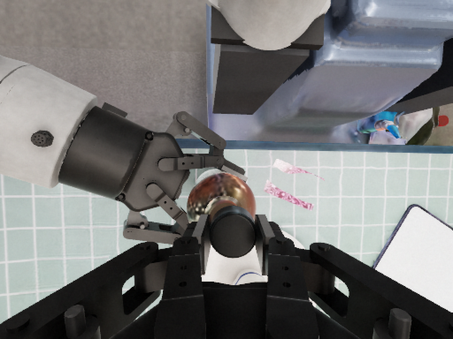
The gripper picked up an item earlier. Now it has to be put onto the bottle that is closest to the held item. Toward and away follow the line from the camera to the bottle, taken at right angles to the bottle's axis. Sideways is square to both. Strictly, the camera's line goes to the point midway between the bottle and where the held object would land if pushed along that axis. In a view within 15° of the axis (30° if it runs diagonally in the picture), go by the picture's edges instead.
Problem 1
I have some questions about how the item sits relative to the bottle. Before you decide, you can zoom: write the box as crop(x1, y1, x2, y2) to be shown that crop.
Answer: crop(190, 180, 290, 280)
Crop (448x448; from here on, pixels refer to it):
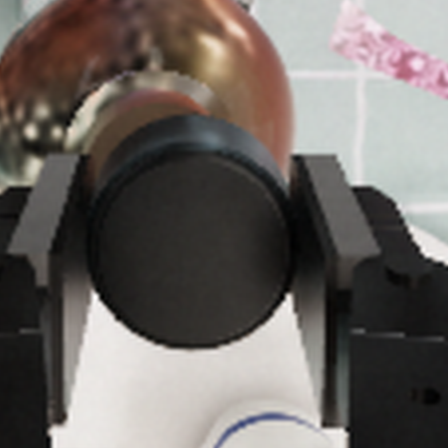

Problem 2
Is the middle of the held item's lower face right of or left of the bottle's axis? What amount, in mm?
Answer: Right, 2.8 mm

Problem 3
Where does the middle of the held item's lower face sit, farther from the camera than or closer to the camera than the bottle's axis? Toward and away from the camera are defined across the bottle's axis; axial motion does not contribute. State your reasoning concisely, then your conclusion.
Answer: Leading end at (190, 210), bottle at (160, 181)
Gap along the axis ≈ 4.4 mm
Pushed straight on, it lands at (187, 202)
Its miss has a component of 29.4 px farther from the camera
Scale that way ≈ 6.21 px/mm
Offset = 29.4 / 6.21 = 4.7 mm
Answer: Farther

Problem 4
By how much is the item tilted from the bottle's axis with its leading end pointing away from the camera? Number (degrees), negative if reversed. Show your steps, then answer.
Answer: Leading end at (190, 210)
10 mm back along its center line: (191, 234)
If it were straight, that would be at (198, 230)
The difference has a component of 1.9 px farther from the camera
At about 6.79 px/mm, that's 1.9 / 6.79 = 0.3 mm
Its back end leans asin(0.3 / 10) = 2° that way, so its leading end points closer to the camera
Answer: -2

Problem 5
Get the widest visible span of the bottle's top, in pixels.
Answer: 158 px

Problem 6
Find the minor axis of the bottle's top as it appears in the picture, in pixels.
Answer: 154 px

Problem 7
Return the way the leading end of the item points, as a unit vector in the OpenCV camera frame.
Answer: [0.01, -0.10, 1.00]
